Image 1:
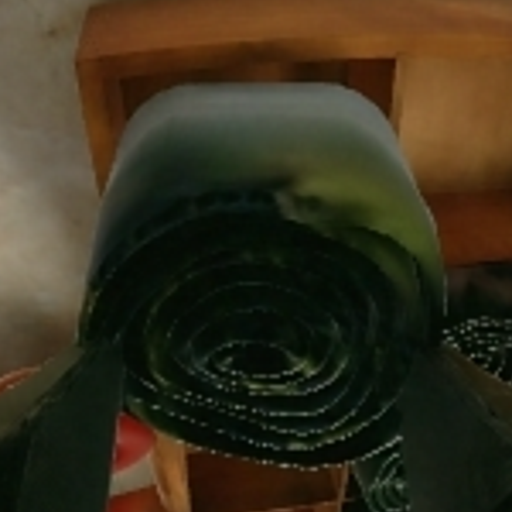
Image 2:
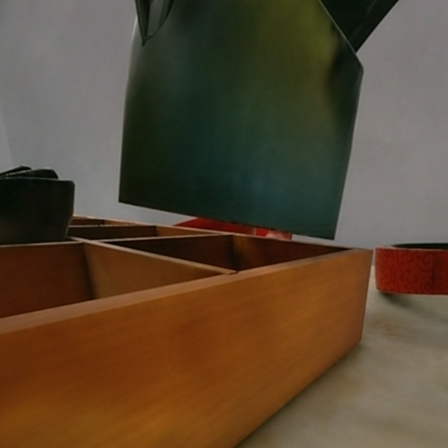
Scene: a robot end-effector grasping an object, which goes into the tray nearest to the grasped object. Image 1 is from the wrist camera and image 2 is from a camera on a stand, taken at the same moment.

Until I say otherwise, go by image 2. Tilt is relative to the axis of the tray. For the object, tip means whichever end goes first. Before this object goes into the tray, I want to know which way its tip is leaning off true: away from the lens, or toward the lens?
Toward the lens
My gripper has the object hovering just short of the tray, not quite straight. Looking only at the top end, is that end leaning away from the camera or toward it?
Away from the camera.
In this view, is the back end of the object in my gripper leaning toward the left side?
No
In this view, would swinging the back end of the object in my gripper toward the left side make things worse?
No
